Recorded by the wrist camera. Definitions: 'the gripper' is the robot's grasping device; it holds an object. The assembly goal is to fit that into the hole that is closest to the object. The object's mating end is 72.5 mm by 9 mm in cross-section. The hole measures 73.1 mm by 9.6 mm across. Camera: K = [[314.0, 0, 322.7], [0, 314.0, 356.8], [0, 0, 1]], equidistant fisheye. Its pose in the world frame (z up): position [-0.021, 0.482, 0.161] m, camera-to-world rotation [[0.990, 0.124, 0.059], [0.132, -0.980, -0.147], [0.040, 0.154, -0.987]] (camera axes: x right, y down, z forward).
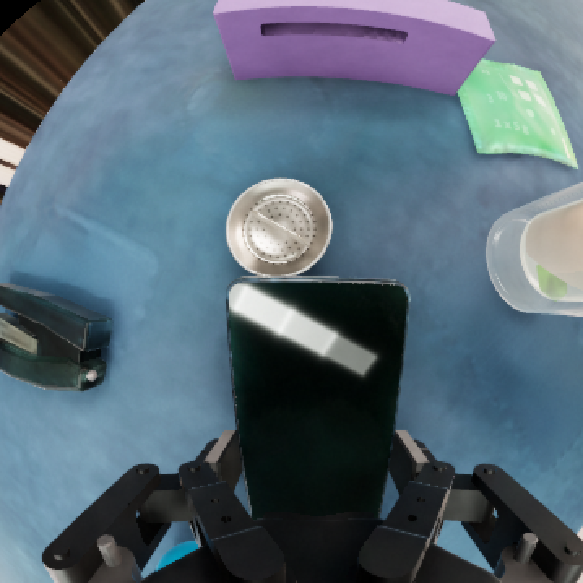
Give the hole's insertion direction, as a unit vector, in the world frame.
[-0.11, 0.99, 0.00]
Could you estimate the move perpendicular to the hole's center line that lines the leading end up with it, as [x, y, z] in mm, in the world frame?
[4.7, 0.5, 4.1]
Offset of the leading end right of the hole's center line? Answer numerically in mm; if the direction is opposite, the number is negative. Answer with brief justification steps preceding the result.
Leading end at [317, 276], hole at [334, 29]
Gap along the axis ≈ 133.4 mm
Pushed straight in, it lands at [324, 34]
Its miss has a component of 9.9 px left
Scale that way ≈ 2.0 px/mm
Offset = 9.9 / 2.0 = 5.0 mm
Answer: -5.0
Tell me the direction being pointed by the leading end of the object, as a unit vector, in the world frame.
[-0.12, 0.98, 0.18]
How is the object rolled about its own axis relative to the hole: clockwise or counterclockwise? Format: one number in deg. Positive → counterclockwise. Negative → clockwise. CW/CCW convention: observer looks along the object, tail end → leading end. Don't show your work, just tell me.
1
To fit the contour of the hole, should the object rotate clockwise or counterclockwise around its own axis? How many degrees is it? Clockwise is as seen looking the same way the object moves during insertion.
1° clockwise
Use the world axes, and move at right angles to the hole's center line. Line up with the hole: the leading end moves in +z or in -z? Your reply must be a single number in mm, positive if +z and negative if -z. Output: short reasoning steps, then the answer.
Move right ≈ 4.9 mm, along [0.99, 0.11, 0.04]
Move away from the camera ≈ -3.9 mm, along [0.04, 0.00, -1.00]
z: 4.9 × 0.04 + -3.9 × -1.0 = 4.1 mm
Answer: 4.1
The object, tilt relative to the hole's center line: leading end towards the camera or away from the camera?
Towards
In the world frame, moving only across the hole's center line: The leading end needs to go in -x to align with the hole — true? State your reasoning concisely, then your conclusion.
Move right ≈ 4.9 mm, along [0.99, 0.11, 0.04]
Move away from the camera ≈ -3.9 mm, along [0.04, 0.00, -1.00]
x: 4.9 × 0.99 + -3.9 × 0.04 = 4.7 mm
Answer: No
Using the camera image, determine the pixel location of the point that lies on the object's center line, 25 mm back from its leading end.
[317, 338]
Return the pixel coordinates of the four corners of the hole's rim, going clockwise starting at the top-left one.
[260, 23], [408, 32], [404, 43], [262, 36]
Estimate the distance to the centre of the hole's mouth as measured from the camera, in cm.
18.8 cm
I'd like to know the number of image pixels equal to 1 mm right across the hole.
2.0
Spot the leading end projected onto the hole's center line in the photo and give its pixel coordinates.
[330, 275]
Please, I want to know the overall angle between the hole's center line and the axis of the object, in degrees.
10
